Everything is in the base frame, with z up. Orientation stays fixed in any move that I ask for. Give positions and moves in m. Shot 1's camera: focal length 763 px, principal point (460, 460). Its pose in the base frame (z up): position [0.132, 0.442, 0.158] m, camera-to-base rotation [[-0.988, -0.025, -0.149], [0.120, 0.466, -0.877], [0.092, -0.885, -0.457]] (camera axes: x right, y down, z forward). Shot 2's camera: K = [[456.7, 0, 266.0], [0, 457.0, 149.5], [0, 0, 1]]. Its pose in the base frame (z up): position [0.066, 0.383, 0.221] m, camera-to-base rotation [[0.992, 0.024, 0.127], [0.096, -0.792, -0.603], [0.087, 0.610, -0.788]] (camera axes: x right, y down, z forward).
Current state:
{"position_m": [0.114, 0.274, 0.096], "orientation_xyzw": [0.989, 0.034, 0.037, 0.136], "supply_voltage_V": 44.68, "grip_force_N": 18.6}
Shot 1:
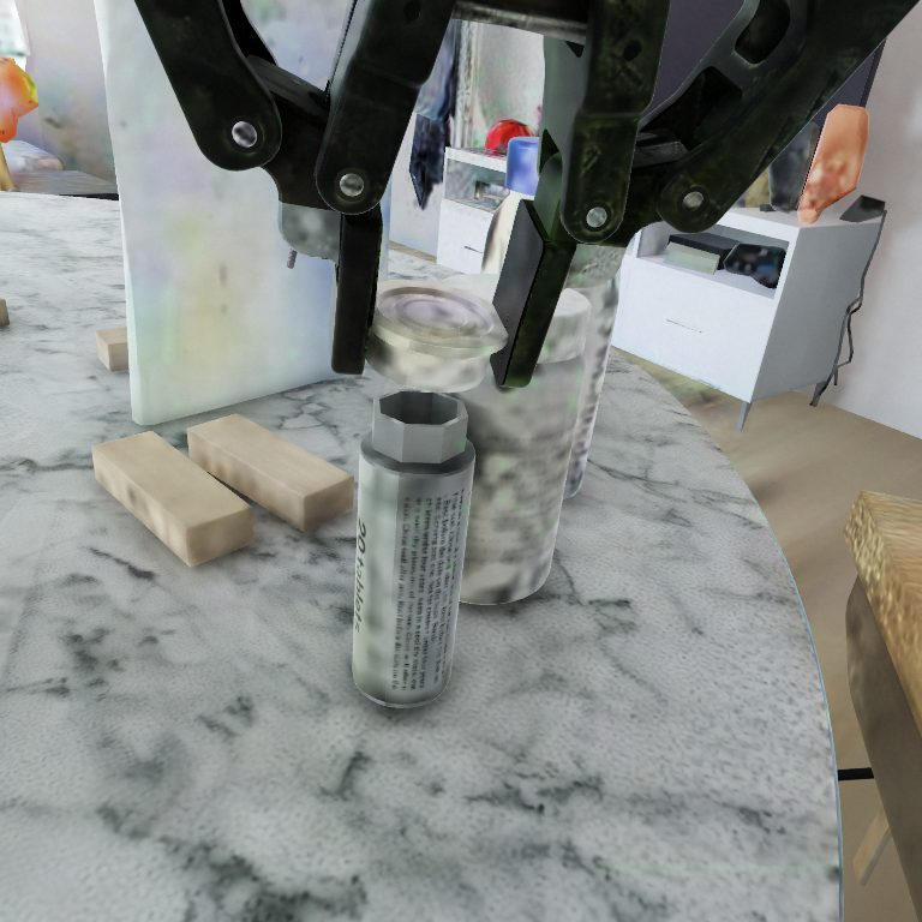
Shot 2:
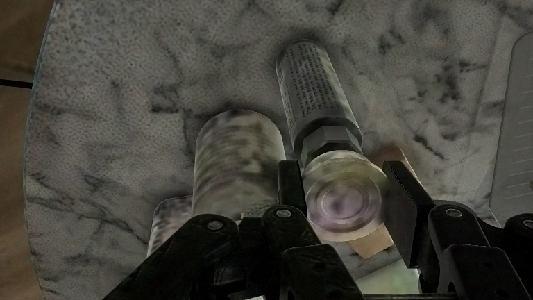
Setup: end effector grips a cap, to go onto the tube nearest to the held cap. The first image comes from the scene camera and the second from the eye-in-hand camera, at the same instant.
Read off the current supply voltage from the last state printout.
44.68 V
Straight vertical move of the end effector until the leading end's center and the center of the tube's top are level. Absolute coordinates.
[0.114, 0.274, 0.085]
